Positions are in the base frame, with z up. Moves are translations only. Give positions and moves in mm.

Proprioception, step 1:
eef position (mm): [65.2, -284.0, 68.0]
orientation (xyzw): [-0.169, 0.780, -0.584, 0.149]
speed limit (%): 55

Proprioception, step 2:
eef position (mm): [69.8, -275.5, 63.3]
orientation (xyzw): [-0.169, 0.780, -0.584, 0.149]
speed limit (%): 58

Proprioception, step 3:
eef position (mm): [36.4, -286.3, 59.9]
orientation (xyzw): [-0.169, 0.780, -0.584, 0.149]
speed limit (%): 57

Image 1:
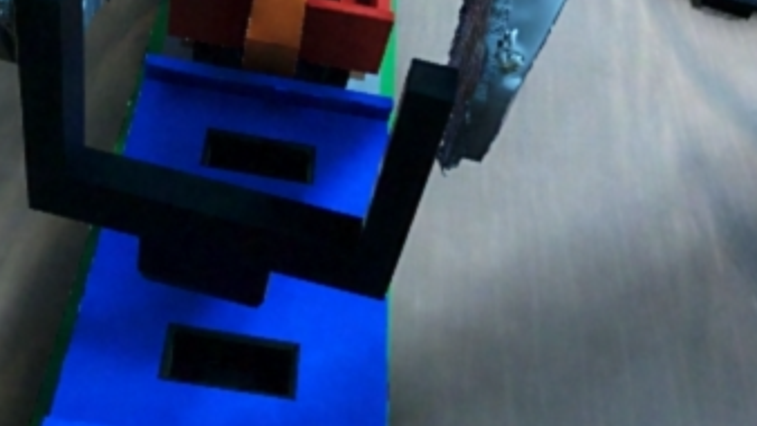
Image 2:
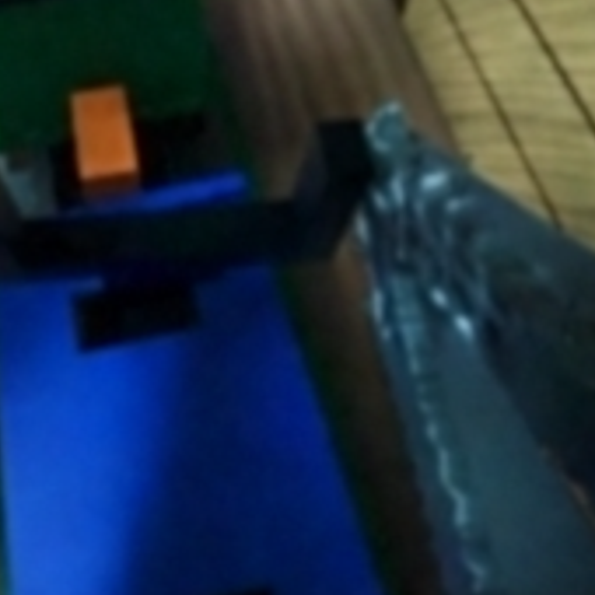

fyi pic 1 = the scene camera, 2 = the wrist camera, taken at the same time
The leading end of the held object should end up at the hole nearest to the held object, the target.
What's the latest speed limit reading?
57%
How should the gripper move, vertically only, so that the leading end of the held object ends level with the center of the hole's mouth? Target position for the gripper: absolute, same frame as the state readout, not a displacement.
[36.4, -286.3, 40.2]
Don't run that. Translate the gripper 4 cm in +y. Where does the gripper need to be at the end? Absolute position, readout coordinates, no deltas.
[36.4, -246.3, 59.9]
